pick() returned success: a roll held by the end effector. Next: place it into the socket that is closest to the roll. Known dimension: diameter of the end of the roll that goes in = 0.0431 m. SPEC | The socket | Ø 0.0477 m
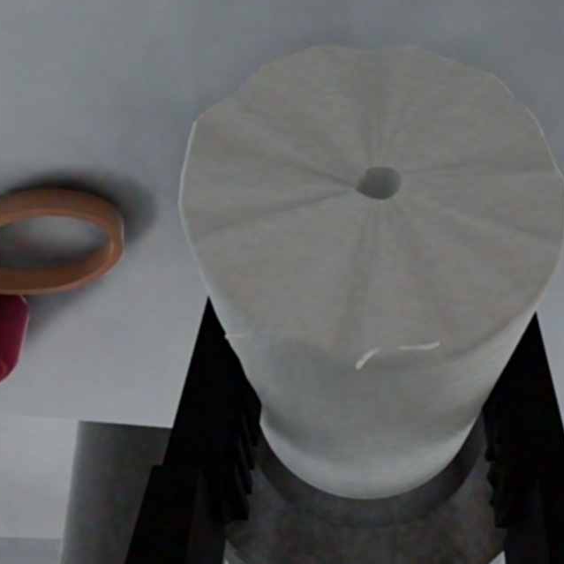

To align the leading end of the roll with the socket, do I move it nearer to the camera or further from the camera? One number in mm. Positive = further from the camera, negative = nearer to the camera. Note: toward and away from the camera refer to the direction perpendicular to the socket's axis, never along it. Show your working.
Leading end at (365, 389), socket at (365, 409)
Gap along the axis ≈ 4.0 mm
Pushed straight in, it lands at (365, 399)
Its miss has a component of 10.3 px further from the camera
Scale that way ≈ 4.41 px/mm
Offset = 10.3 / 4.41 = 2.3 mm
Answer: -2.3
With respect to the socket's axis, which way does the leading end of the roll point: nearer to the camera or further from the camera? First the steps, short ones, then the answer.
If it were straight, the roll would be seen about 29° from end-on
It's seen about 20° from end-on
Its back end leans 29 - 20 = 9° nearer to the camera, so its leading end points further from the camera
Answer: further
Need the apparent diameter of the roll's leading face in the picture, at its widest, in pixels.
218
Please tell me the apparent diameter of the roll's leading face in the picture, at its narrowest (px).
205
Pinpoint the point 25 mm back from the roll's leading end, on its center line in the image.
(368, 338)
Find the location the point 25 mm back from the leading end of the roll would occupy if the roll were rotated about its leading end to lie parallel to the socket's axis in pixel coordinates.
(367, 317)
